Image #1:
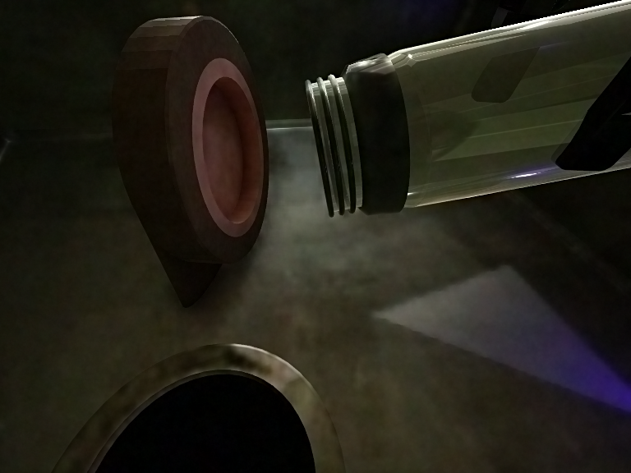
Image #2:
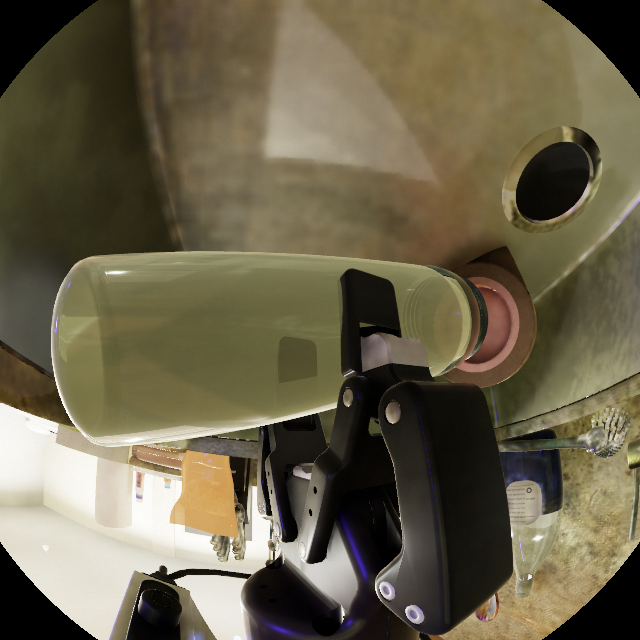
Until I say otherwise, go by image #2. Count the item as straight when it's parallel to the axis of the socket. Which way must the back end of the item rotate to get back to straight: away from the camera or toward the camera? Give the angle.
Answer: Toward the camera, 5°

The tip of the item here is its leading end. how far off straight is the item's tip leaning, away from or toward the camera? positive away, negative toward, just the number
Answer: -5°

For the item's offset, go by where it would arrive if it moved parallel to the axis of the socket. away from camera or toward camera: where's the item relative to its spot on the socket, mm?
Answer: away from camera, 5.8 mm

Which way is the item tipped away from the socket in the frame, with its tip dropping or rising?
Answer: rising

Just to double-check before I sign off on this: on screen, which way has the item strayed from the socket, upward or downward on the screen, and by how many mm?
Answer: Downward, 1.7 mm

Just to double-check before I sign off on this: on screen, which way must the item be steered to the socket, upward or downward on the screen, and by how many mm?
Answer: Upward, 1.7 mm

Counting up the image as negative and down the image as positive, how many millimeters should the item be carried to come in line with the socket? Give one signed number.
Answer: -1.7 mm
